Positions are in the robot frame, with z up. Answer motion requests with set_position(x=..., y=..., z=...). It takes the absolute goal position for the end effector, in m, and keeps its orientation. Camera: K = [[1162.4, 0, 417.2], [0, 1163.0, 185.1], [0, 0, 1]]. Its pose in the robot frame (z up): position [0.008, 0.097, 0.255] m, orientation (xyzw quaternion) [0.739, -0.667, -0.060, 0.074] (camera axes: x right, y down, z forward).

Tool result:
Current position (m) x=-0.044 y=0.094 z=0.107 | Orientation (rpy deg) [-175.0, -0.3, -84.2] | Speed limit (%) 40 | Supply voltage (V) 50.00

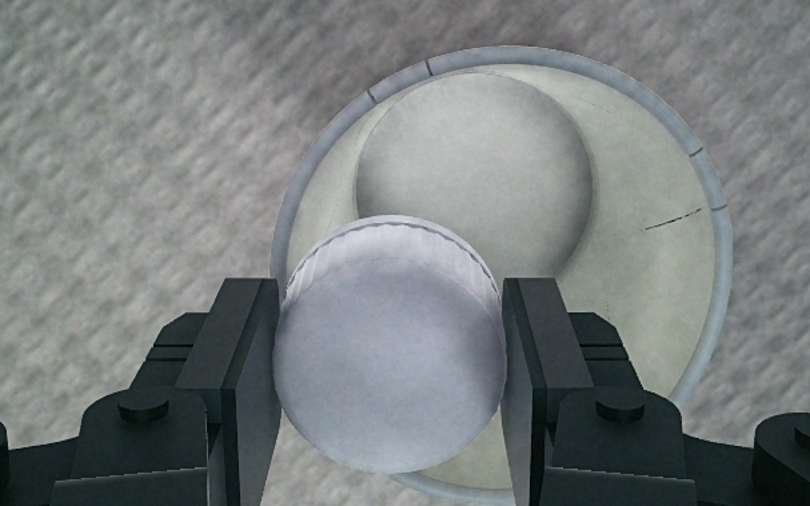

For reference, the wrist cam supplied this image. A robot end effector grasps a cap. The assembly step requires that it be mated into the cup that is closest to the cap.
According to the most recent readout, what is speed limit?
40%
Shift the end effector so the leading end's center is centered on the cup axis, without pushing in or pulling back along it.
set_position(x=-0.040, y=0.077, z=0.107)
